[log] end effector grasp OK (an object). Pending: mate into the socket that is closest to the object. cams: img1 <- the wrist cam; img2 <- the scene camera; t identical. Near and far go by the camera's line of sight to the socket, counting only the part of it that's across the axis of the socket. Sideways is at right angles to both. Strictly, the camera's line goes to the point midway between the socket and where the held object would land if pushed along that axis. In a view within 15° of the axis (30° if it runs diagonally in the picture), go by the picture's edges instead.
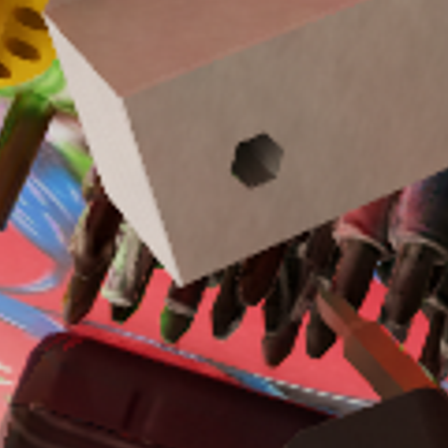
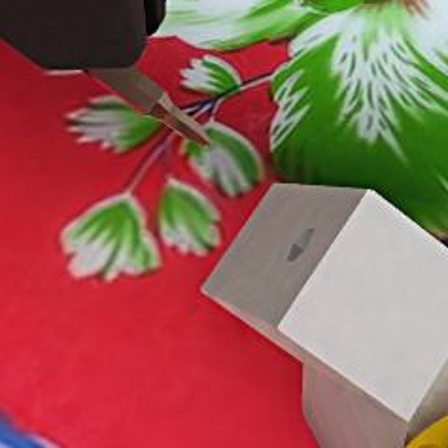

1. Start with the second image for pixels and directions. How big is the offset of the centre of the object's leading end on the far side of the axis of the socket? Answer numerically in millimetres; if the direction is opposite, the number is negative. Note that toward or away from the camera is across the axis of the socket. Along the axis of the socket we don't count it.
-2.7

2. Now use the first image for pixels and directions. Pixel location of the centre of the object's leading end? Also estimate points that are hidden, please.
(320, 293)

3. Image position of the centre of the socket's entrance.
(257, 161)

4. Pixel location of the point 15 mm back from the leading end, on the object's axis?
(400, 381)

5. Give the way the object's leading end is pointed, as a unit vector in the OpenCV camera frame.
[-0.48, -0.50, 0.72]

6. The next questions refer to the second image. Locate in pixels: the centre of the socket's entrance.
(300, 244)

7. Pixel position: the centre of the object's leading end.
(210, 144)

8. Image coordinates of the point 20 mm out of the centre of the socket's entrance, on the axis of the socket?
(183, 158)

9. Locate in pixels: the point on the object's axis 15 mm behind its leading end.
(115, 74)

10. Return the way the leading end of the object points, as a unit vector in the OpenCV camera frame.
[0.76, 0.59, 0.26]

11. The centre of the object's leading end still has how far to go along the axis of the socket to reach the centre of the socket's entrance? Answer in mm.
18.8 mm

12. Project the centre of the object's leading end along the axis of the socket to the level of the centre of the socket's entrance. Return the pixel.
(321, 227)

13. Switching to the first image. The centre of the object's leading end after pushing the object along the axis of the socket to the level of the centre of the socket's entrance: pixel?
(235, 200)

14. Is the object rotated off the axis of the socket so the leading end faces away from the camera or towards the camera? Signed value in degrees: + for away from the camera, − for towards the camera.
0
